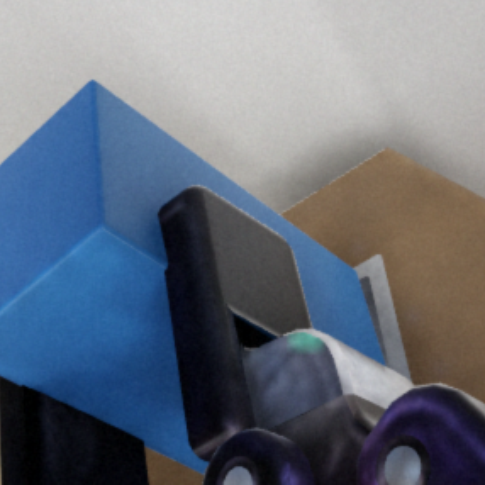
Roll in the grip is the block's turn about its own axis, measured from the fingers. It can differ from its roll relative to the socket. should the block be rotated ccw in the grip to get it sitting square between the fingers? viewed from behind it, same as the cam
no

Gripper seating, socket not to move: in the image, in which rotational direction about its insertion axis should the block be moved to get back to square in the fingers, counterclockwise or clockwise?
Clockwise

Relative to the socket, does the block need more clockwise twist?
Yes.

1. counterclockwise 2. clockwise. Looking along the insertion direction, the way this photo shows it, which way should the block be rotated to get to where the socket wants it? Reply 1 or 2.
2

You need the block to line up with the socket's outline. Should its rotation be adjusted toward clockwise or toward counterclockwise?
It should be adjusted toward clockwise.

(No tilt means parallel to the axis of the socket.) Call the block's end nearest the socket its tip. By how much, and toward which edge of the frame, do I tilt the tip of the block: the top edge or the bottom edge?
3° toward the bottom edge

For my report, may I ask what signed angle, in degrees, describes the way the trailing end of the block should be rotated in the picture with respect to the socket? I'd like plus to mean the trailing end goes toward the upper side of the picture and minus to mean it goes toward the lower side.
+3°

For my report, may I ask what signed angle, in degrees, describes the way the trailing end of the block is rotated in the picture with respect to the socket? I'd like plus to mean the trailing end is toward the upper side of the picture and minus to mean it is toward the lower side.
-3°

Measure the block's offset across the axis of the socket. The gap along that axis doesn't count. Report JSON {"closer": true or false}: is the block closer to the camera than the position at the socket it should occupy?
{"closer": true}

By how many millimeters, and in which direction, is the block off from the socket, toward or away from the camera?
4 mm toward the camera

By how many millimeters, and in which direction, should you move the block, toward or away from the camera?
4 mm away from the camera
